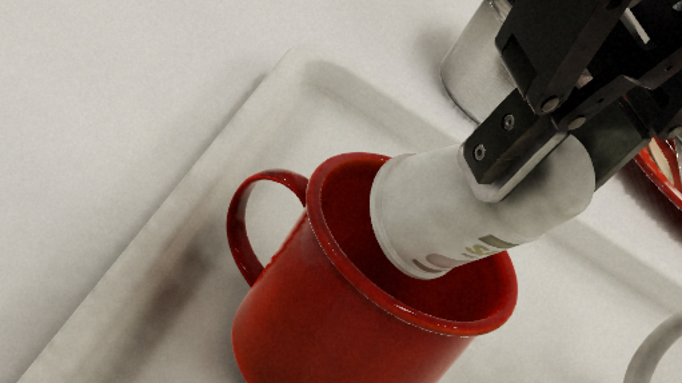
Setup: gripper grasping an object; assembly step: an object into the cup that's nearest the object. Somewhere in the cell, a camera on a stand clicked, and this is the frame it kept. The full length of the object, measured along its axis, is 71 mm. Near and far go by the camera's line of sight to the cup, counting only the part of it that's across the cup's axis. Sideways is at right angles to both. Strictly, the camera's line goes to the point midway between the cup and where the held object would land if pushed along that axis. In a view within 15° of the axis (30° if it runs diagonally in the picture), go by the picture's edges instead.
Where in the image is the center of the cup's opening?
(419, 236)
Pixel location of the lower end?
(416, 216)
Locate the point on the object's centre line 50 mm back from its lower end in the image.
(523, 185)
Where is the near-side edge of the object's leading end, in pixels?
(381, 249)
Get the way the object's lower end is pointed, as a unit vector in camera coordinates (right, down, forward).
[-0.71, 0.23, 0.67]
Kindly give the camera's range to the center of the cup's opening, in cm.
43.2 cm
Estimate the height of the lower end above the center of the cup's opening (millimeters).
15.3 mm
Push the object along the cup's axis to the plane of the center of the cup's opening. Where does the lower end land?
(394, 246)
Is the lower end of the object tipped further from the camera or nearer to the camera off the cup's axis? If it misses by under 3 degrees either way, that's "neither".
Further
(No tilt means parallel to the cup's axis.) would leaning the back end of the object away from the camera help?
yes
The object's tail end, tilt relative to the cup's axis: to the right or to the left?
Right
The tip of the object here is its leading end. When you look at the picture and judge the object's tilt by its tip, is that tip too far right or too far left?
The tip is too far left.
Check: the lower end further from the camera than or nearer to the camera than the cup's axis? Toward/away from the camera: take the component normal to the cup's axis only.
Nearer
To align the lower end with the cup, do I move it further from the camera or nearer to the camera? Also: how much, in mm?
Further, 15.1 mm
